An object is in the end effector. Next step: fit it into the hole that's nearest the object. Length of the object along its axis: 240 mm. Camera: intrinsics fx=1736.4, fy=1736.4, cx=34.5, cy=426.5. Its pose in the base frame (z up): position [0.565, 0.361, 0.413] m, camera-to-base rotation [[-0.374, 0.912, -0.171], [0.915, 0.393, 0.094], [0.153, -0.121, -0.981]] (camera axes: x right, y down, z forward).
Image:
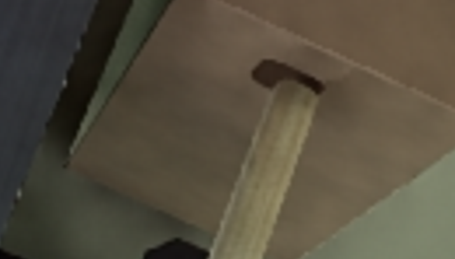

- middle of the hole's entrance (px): (287, 81)
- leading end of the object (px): (293, 97)
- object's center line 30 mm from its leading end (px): (249, 217)
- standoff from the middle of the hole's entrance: 3.9 mm
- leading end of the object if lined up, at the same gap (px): (279, 100)
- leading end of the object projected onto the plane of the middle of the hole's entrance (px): (301, 77)
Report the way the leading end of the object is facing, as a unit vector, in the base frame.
[-0.91, 0.05, -0.41]
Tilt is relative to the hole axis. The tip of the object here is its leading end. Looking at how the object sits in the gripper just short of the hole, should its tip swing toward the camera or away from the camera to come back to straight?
Its tip should swing 24° toward the camera.
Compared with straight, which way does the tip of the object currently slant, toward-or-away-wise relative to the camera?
Away from the camera
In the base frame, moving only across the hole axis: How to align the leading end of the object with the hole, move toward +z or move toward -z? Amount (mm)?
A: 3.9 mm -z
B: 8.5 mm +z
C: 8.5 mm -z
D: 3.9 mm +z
A
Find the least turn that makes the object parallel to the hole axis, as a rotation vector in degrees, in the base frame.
[0, 24, 3]
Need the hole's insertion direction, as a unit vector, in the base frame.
[-1.00, 0.00, 0.00]
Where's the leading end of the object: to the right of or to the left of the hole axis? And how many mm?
right, 2.1 mm
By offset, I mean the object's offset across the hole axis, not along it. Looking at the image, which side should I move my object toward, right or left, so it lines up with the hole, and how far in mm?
Left, 2.1 mm
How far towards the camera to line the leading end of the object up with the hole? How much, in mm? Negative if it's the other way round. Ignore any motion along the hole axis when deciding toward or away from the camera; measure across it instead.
-3.6
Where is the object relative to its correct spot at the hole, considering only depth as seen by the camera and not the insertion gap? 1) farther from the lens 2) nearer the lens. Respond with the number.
2
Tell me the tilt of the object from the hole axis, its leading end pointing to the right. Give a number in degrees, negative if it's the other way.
-1
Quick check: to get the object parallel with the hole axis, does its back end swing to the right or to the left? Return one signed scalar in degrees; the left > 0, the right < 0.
1
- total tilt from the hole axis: 24°
